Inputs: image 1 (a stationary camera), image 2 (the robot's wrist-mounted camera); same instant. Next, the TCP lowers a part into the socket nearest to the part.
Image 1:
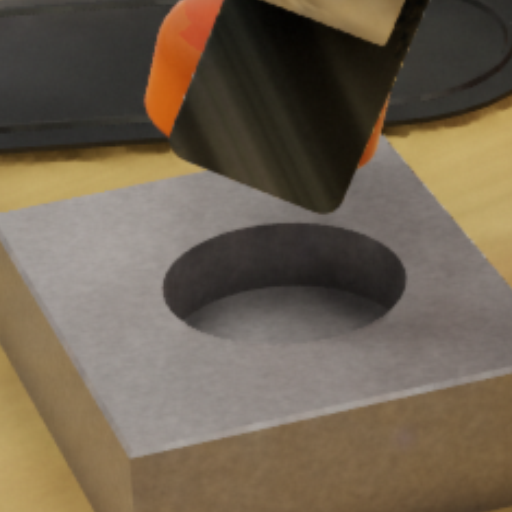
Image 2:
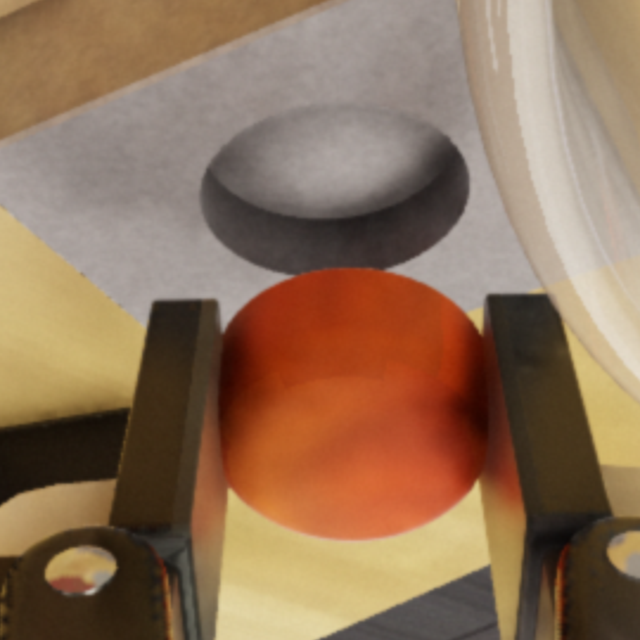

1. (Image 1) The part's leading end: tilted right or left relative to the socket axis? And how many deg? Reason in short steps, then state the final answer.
Leading end at (260, 126)
10 mm back along its center line: (276, 54)
If it were straight, that would be at (256, 54)
The difference has a component of 20.1 px right
At about 8.09 px/mm, that's 20.1 / 8.09 = 2.5 mm
Its back end leans asin(2.5 / 10) = 14° that way, so its leading end points left
Answer: 14 degrees left
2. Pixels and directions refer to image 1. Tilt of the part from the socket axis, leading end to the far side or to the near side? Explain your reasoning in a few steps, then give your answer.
If it were straight, the part would be seen about 63° from end-on
It's seen about 66° from end-on
Its back end leans 66 - 63 = 3° to the far side, so its leading end points to the near side
Answer: Near side
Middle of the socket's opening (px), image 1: (284, 281)
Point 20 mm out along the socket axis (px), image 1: (276, 142)
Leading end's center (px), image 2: (352, 369)
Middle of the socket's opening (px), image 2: (336, 198)
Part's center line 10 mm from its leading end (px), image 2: (351, 436)
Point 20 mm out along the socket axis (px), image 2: (348, 342)
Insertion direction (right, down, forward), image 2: [-0.09, -0.86, 0.51]
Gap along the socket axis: 22.3 mm
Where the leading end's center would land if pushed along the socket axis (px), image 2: (338, 208)
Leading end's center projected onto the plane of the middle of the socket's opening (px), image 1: (268, 282)
